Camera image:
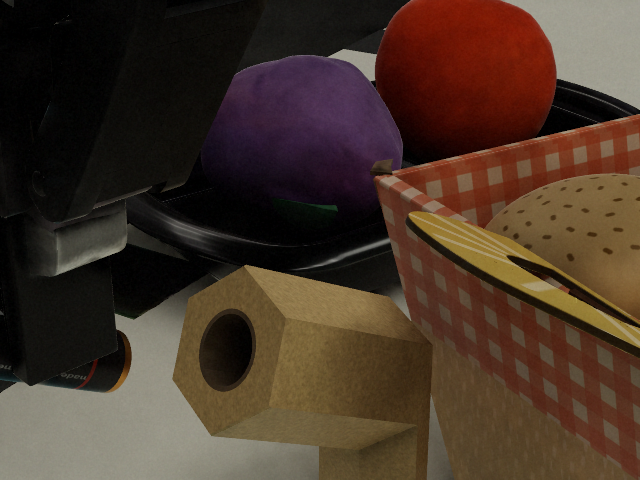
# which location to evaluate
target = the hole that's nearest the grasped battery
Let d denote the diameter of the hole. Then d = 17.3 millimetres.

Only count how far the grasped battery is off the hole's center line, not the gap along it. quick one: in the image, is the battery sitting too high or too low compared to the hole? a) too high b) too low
b

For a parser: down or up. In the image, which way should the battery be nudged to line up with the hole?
up

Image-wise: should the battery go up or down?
Up

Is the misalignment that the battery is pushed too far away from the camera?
Yes
